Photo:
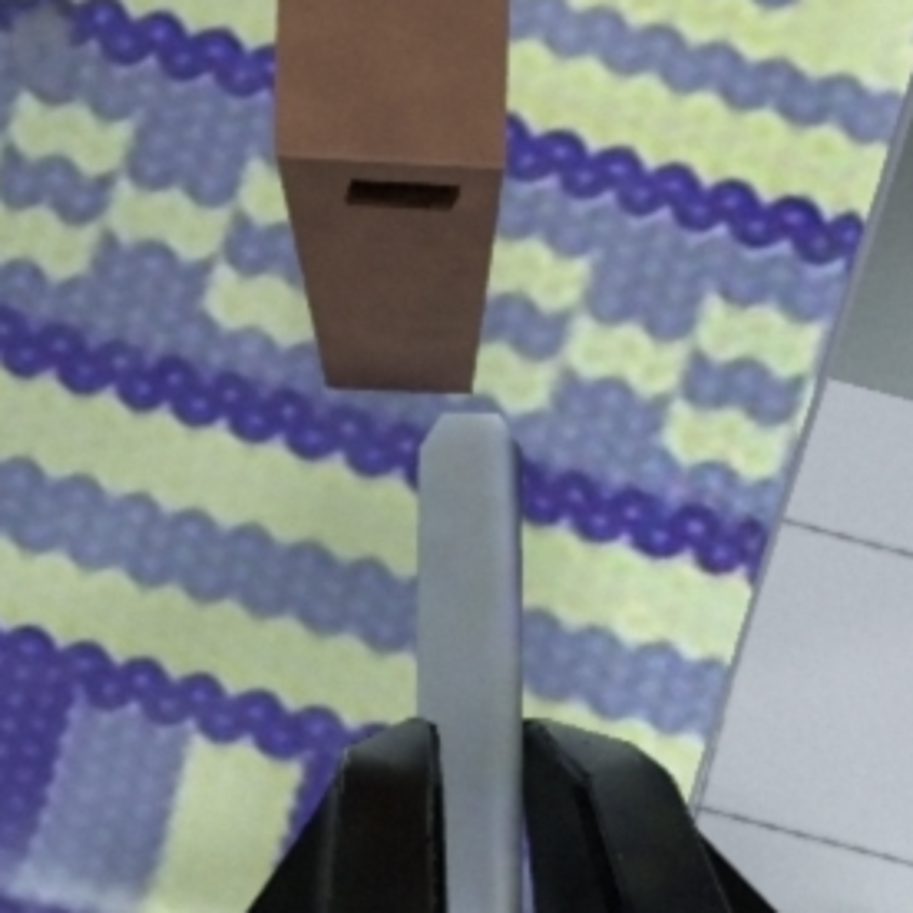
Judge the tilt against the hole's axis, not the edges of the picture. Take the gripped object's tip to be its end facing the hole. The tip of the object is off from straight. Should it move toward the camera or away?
away
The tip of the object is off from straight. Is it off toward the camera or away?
toward
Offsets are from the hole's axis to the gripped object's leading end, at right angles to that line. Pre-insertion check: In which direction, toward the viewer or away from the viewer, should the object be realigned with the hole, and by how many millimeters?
Away from the viewer, 10 mm
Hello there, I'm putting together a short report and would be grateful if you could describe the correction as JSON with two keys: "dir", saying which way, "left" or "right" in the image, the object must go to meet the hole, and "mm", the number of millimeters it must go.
{"dir": "left", "mm": 8}
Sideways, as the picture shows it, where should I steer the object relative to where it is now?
Further left
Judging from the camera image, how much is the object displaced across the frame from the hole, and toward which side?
8 mm toward the right
